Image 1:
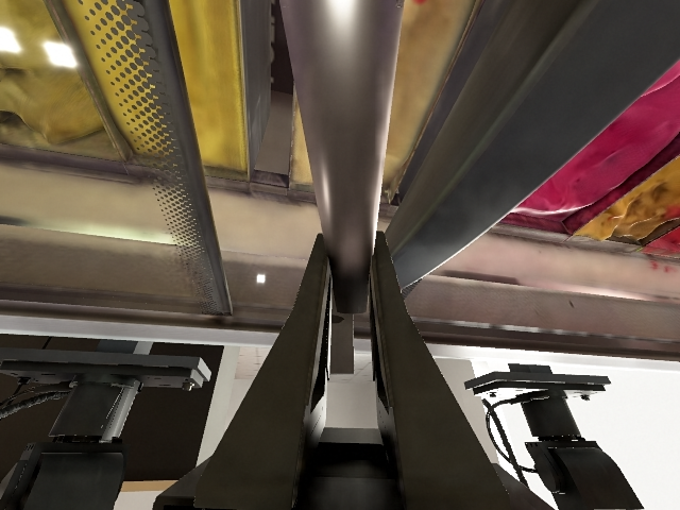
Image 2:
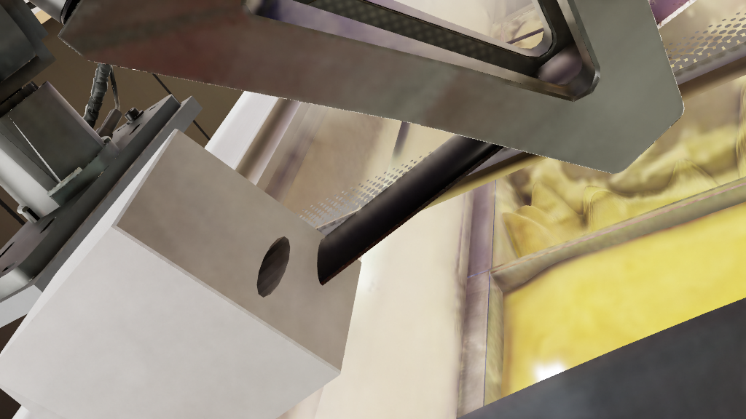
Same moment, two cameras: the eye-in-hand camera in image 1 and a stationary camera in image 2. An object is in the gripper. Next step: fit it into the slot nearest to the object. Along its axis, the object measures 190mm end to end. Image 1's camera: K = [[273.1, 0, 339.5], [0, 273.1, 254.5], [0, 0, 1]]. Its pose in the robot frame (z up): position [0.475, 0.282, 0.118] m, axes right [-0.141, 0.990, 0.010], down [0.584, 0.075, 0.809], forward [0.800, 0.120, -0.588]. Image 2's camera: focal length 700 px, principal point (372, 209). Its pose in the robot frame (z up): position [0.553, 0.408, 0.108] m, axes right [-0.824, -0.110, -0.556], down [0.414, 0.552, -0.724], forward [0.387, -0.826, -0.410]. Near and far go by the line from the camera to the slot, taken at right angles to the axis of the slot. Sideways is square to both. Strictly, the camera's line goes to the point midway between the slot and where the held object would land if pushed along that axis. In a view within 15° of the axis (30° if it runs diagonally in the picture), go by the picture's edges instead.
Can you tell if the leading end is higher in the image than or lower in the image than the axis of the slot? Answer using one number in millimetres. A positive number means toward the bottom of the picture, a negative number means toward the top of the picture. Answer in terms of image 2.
5.4
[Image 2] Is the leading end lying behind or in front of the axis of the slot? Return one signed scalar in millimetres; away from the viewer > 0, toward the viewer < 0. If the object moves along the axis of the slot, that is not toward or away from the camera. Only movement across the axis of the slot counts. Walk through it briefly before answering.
Image 2: leading end at (323, 260), slot at (274, 265)
Image 1: leading end at (351, 311), slot at (329, 318)
Let g be the gap along the axis, d the offset away from image 2's camera, and s the offset downward in image 2
s ≈ 5.4 mm
In image 2 it looks 7.1 mm out along the axis: 0.76 g + 0.65 d - 0.02 s = 7.1
In image 1 it looks 5.1 mm across the axis (down is positive): -0.9 d - 0.44 s = 5.1
Solving: g = 16.6 mm, d = -8.3 mm
=> -8.3
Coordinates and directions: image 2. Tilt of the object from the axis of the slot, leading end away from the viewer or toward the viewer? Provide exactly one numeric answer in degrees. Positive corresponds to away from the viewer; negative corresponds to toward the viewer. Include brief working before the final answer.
If it were straight, the object would be seen about 53° from end-on
It's seen about 68° from end-on
Its back end leans 68 - 53 = 15° away from the viewer, so its leading end points toward the viewer
=> -15
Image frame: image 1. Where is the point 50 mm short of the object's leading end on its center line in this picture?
(350, 273)
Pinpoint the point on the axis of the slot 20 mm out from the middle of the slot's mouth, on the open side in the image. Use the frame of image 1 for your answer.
(335, 313)
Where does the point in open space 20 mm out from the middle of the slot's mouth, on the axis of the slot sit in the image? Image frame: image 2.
(335, 211)
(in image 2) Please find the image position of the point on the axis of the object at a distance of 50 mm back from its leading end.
(549, 84)
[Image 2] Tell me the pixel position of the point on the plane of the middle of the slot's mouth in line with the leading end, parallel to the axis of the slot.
(270, 304)
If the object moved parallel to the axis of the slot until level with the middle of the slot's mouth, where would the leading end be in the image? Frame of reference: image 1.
(345, 315)
